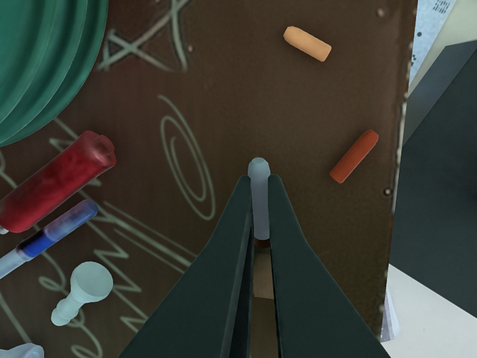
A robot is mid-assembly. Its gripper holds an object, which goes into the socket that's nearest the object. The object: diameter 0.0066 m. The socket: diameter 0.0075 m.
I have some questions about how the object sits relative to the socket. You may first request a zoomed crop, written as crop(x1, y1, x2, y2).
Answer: crop(210, 140, 340, 270)
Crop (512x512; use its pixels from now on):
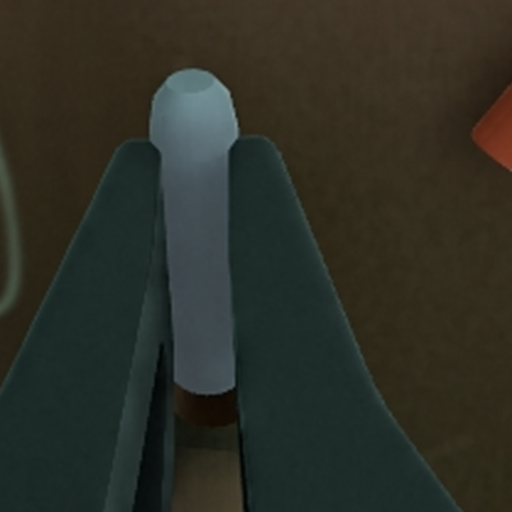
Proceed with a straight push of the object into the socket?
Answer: Not yet. Swing the object's tail end 7 degrees closer to the camera, pivoting on its leading end. Then slide it straight in.
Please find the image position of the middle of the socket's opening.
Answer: (213, 393)
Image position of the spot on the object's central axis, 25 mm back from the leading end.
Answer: (192, 115)
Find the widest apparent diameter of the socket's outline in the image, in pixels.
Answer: 89 px
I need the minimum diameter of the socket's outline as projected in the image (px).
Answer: 67 px
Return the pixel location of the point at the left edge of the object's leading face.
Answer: (169, 374)
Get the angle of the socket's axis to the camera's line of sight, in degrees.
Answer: 42 degrees
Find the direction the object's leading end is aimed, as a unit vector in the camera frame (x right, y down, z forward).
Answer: [0.08, 0.85, 0.53]
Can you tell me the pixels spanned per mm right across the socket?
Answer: 11.9
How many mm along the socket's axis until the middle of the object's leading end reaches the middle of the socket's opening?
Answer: 2.4 mm
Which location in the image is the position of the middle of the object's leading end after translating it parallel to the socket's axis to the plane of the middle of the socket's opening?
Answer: (210, 391)
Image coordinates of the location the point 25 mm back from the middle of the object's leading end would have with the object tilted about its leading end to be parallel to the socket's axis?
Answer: (194, 140)
